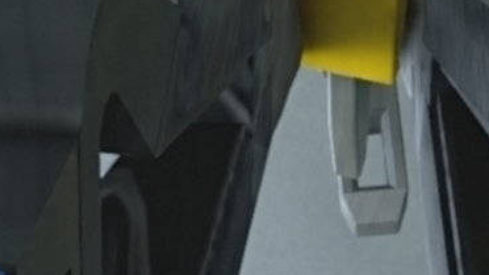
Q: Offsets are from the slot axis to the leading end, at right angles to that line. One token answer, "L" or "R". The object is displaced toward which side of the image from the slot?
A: L
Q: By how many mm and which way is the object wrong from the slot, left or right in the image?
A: 2.7 mm left
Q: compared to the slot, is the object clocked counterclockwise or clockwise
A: clockwise
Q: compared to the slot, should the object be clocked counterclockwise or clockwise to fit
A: counterclockwise
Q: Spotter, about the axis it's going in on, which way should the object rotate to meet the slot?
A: Counterclockwise
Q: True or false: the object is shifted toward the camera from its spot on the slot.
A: True
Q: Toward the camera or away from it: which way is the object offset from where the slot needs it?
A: Toward
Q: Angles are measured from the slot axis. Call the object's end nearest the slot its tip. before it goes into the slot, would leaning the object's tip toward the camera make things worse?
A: yes
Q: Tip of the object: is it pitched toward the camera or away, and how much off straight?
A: Toward, 13°
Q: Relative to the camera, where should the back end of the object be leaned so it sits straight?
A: Toward the camera
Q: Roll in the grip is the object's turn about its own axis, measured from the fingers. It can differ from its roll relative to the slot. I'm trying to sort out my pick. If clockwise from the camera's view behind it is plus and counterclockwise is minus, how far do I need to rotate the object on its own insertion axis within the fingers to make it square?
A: -11°
